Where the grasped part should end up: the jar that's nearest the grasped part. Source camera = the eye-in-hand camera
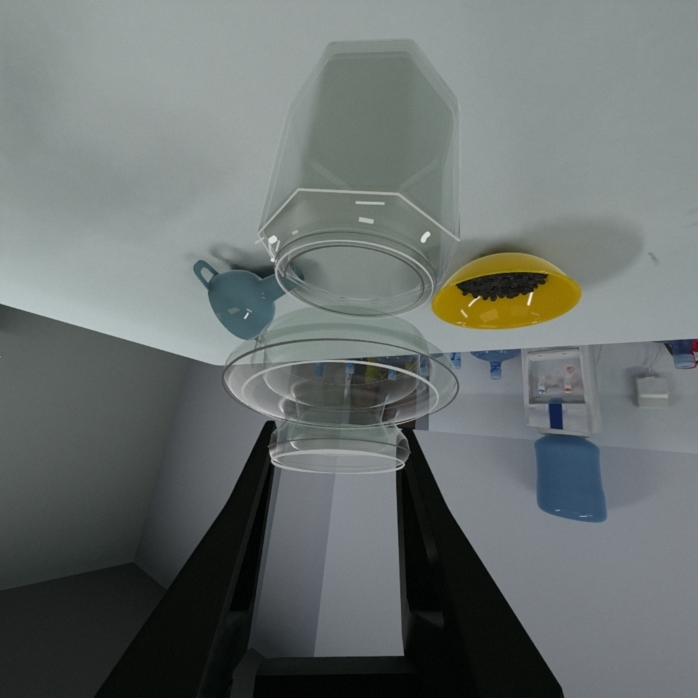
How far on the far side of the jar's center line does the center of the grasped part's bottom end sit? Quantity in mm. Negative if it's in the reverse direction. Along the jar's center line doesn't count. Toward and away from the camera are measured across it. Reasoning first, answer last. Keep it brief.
Leading end at (342, 353), jar at (354, 288)
Gap along the axis ≈ 49.6 mm
Pushed straight in, it lands at (354, 260)
Its miss has a component of 27.2 px closer to the camera
Scale that way ≈ 0.92 px/mm
Offset = 27.2 / 0.92 = 29.6 mm
Answer: -29.6
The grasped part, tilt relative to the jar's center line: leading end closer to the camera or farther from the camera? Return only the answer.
Farther
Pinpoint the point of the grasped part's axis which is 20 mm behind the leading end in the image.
(340, 394)
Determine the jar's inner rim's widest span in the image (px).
137
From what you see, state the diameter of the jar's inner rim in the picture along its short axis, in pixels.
66
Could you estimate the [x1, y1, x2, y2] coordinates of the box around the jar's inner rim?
[286, 247, 422, 315]
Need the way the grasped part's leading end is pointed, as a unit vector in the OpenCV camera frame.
[0.02, -0.87, 0.50]
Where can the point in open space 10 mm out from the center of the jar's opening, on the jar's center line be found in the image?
(352, 303)
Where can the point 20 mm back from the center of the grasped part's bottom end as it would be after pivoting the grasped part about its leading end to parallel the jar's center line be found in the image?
(337, 396)
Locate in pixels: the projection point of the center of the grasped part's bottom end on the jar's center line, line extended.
(344, 368)
